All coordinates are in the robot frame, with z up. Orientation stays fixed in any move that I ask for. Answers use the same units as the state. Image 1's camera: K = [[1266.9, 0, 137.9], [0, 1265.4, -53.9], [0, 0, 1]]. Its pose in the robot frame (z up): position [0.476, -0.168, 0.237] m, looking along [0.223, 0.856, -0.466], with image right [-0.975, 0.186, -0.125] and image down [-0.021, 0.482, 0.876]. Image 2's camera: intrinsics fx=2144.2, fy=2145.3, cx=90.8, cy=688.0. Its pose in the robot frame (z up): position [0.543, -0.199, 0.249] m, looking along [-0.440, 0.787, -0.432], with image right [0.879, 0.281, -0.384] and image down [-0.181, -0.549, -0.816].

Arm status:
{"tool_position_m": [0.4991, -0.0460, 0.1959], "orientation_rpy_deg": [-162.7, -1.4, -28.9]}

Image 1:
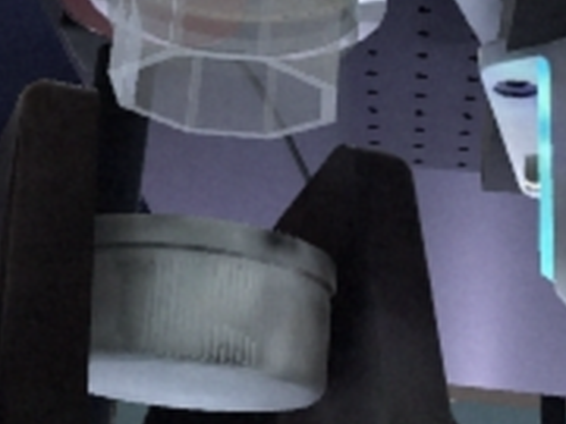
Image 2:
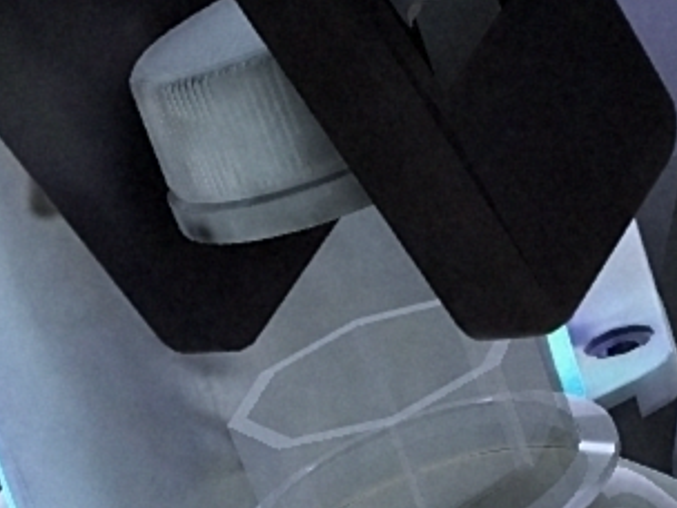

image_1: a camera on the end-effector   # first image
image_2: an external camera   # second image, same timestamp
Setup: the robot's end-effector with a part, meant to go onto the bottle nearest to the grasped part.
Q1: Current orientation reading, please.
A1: [-162.7, -1.4, -28.9]
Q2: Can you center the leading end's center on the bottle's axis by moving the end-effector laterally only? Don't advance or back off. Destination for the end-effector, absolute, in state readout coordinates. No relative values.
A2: [0.4962, -0.0518, 0.1959]
